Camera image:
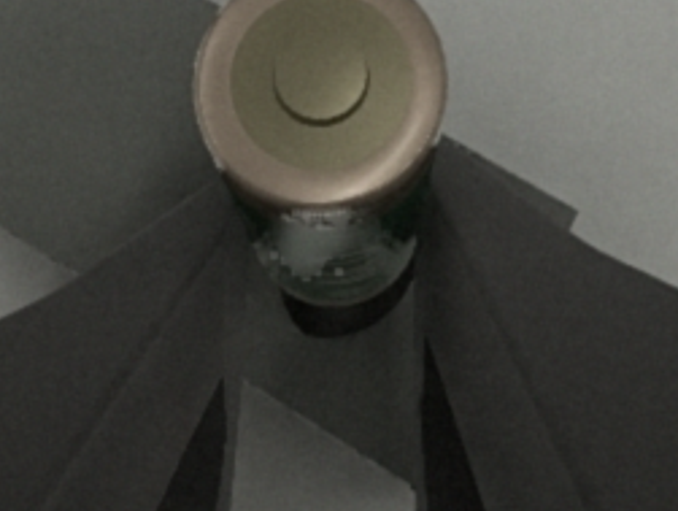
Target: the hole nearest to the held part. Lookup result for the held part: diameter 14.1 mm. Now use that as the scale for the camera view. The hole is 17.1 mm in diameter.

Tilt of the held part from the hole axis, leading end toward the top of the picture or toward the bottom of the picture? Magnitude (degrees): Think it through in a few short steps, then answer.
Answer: Leading end at [335, 219]
50 mm back along its center line: [320, 73]
If it were straight, that would be at [248, 98]
The difference has a component of 24.7 px toward the top of the picture
At about 18.4 px/mm, that's 24.7 / 18.4 = 1.3 mm
Its top leans asin(1.3 / 50) = 1° that way, so its leading end points toward the bottom of the picture
=> Down, 1°
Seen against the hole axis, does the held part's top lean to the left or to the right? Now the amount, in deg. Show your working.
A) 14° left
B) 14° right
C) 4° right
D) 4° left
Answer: Leading end at [335, 219]
50 mm back along its center line: [320, 73]
If it were straight, that would be at [248, 98]
The difference has a component of 70.9 px to the right
At about 18.36 px/mm, that's 70.9 / 18.36 = 3.9 mm
Its top leans asin(3.9 / 50) = 4° that way, so its leading end points to the left
=> C
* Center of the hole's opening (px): [328, 238]
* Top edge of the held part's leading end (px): [337, 136]
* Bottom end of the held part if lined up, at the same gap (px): [314, 221]
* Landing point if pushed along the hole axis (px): [347, 237]
